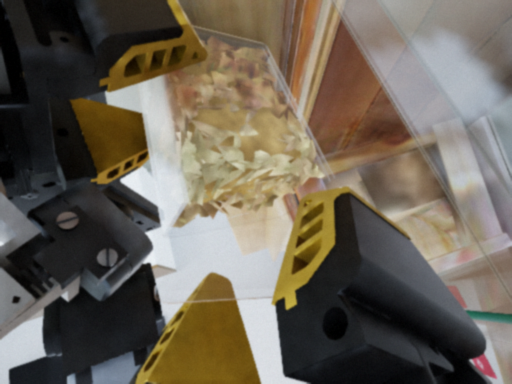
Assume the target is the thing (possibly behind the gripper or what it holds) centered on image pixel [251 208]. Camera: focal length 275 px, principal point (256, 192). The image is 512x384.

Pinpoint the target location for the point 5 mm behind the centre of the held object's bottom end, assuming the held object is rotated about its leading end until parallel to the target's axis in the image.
(272, 271)
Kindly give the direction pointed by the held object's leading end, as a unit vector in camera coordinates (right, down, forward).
[-0.29, -0.77, 0.56]
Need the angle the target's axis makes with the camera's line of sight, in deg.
74°
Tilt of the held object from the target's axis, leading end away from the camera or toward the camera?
Away
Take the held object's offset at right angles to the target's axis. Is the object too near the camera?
Yes
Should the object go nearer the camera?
No
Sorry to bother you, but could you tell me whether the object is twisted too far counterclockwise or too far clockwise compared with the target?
Clockwise
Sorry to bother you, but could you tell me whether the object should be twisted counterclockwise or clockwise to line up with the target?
Counterclockwise
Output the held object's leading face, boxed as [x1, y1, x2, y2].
[146, 206, 368, 292]
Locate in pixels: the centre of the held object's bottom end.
(268, 261)
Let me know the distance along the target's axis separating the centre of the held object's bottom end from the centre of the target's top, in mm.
33.2 mm
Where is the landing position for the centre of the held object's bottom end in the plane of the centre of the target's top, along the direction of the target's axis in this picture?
(248, 201)
